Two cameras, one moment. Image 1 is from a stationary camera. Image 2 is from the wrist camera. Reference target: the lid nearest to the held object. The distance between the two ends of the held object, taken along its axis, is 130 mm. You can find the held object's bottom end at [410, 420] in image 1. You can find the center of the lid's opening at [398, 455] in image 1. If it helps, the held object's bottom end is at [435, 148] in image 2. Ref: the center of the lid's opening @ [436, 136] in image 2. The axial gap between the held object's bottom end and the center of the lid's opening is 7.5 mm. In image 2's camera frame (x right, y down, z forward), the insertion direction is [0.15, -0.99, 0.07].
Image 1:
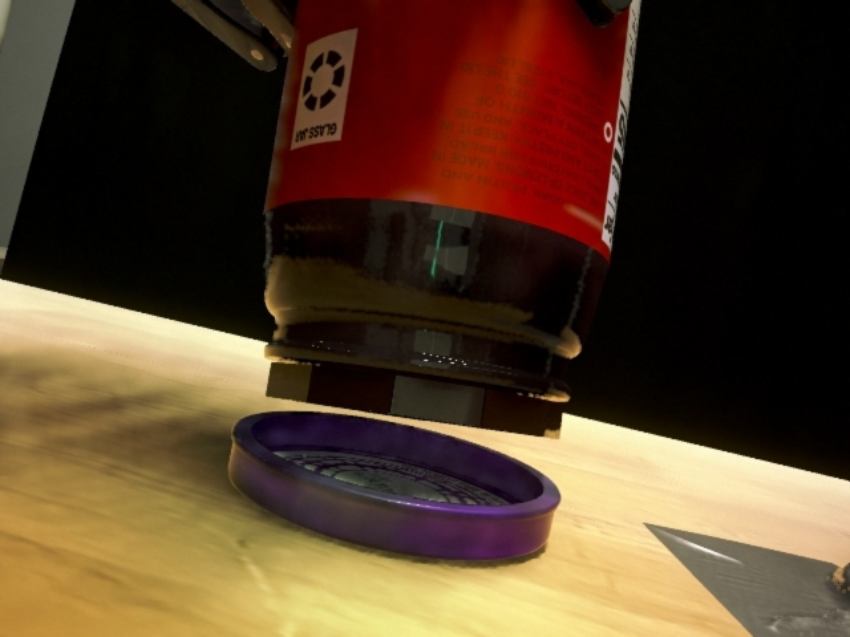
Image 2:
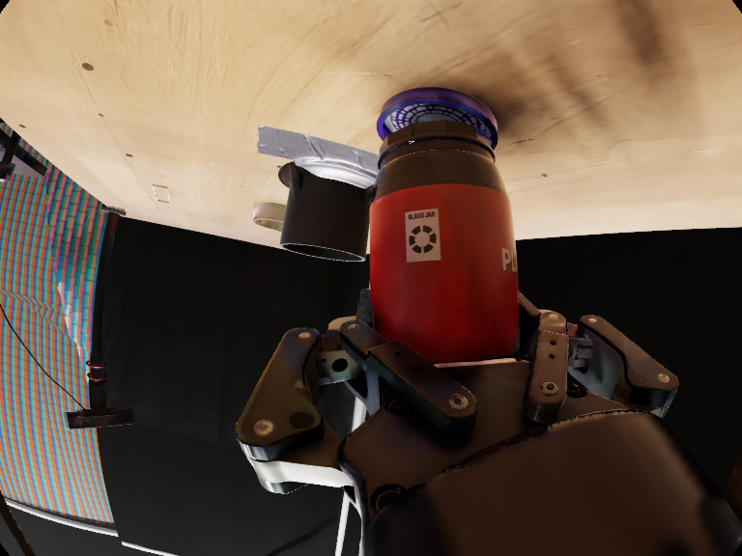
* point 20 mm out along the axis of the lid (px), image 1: [419, 359]
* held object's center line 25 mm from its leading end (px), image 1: [427, 300]
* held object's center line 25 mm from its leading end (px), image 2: [438, 190]
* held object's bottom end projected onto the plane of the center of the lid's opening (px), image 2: [436, 136]
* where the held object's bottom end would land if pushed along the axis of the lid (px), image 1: [402, 456]
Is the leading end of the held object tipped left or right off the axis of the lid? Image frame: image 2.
left
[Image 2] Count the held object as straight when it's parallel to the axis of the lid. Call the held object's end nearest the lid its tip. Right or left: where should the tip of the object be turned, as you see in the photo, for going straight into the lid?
right
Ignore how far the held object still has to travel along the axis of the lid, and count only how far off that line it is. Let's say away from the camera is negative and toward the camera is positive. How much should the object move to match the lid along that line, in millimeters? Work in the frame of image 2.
+1 mm
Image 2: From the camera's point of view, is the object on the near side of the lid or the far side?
The far side.
